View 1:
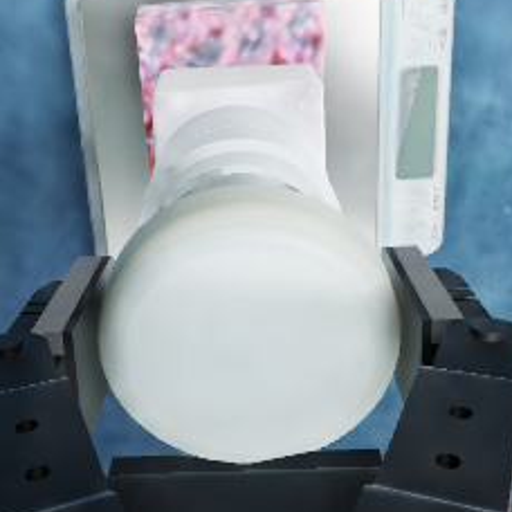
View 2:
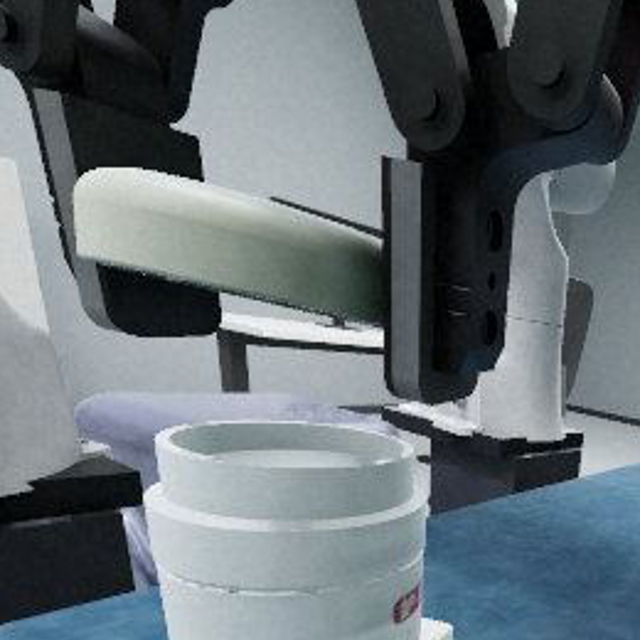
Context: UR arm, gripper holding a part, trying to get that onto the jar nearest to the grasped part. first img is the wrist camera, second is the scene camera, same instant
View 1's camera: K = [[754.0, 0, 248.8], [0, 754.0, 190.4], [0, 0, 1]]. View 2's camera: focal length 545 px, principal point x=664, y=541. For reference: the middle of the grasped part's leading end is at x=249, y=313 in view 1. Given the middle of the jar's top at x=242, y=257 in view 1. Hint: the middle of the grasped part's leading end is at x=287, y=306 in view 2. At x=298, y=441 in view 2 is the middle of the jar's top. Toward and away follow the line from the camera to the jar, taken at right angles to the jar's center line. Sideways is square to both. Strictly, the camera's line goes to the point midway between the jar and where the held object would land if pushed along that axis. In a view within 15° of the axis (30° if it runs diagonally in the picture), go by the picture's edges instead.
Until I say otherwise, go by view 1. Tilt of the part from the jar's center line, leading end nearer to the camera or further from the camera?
nearer
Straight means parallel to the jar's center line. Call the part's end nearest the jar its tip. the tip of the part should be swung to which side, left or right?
left
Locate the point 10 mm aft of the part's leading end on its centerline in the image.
x=249, y=344
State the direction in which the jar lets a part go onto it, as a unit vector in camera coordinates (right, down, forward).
[-0.04, -0.34, 0.94]
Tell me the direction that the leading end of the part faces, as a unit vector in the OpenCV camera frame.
[-0.01, -0.42, 0.91]
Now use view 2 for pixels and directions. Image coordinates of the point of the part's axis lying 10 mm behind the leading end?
x=289, y=250
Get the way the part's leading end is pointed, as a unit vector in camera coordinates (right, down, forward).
[-0.21, 0.95, 0.25]
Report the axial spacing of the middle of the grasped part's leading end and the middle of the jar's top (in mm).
26 mm
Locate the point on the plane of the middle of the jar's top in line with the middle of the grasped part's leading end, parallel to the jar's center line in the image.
x=295, y=441
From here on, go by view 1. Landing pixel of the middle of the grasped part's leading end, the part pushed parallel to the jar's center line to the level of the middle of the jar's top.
x=244, y=256
